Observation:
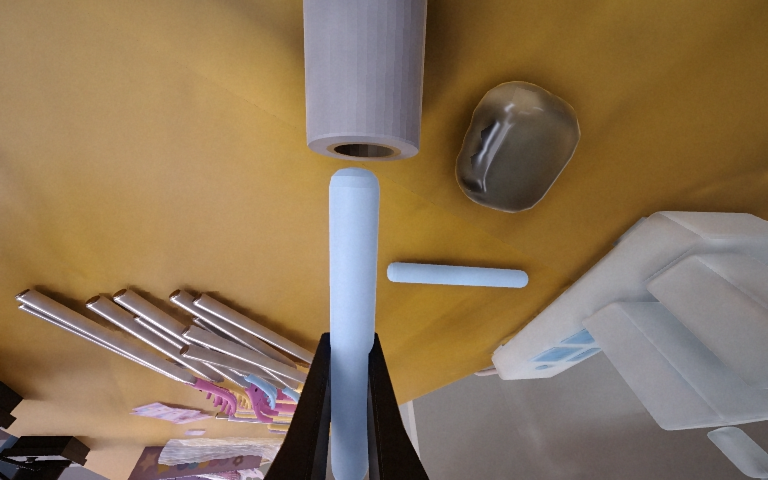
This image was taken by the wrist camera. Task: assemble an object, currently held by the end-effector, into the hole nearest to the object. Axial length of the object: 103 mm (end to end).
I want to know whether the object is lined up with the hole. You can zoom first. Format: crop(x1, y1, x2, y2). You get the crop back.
crop(200, 70, 430, 300)
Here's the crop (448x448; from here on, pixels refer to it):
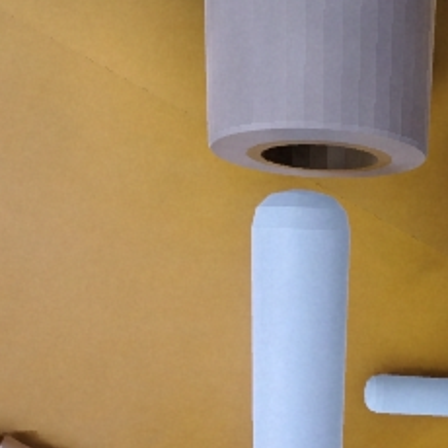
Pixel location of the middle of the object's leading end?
(302, 190)
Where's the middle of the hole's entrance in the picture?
(320, 158)
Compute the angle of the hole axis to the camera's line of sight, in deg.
78°
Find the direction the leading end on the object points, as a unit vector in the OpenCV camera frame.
[0.04, -0.98, -0.20]
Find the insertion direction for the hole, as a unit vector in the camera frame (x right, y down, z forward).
[0.03, -0.99, -0.16]
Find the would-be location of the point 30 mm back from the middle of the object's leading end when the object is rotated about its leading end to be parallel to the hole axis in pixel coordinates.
(300, 401)
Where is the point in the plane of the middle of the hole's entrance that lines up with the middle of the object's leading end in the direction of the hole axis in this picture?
(302, 156)
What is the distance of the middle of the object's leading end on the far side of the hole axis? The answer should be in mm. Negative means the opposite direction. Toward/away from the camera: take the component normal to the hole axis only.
-1
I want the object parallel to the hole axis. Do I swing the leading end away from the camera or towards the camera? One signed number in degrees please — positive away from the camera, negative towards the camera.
3
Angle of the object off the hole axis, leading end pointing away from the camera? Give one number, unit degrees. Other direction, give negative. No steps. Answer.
-3
